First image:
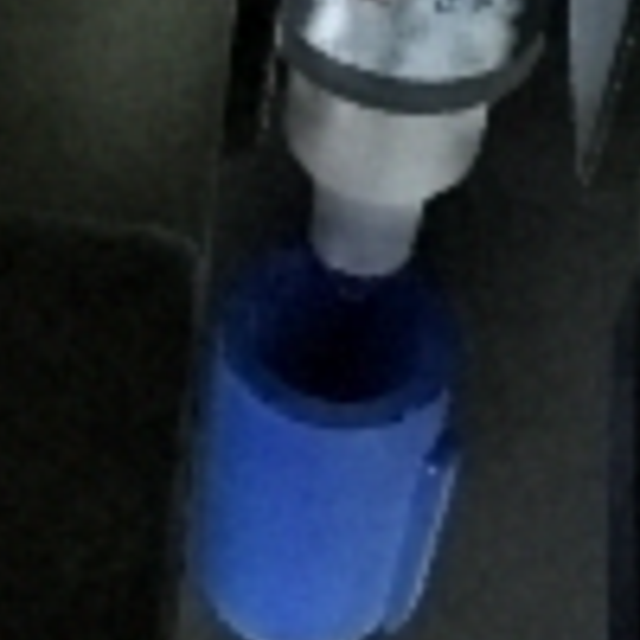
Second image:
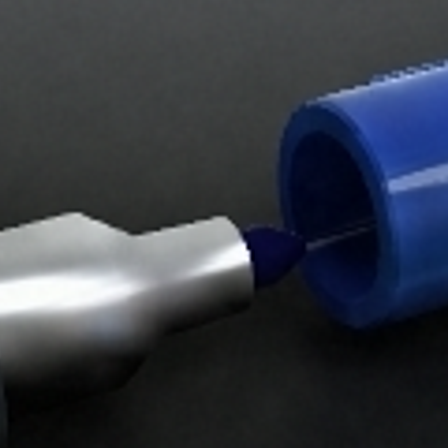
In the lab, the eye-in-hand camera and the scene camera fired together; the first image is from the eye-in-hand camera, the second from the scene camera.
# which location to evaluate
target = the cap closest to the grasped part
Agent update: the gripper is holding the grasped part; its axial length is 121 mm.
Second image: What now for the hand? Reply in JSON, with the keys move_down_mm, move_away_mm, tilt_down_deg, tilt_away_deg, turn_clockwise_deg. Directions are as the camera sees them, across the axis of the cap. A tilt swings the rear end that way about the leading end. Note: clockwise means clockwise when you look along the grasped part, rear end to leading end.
{"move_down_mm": -1.3, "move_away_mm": -1.5, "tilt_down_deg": 1, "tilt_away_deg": 0, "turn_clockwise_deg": 0}
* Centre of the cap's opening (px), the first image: (339, 330)
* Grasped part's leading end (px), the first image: (351, 293)
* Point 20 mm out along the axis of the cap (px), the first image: (371, 139)
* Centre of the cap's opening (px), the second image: (332, 218)
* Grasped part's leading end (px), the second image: (305, 244)
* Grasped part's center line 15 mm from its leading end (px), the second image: (124, 293)
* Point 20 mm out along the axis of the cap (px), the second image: (88, 287)
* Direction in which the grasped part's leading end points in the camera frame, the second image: [0.90, -0.29, 0.32]
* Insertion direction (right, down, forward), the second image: [0.90, -0.30, 0.32]
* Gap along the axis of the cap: 2.0 mm
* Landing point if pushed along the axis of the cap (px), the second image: (327, 238)
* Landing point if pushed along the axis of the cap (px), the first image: (348, 310)
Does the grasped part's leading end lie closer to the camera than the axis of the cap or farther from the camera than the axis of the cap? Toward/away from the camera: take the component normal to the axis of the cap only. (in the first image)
Farther
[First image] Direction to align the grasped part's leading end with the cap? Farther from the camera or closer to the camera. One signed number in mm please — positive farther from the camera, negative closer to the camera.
-2.0
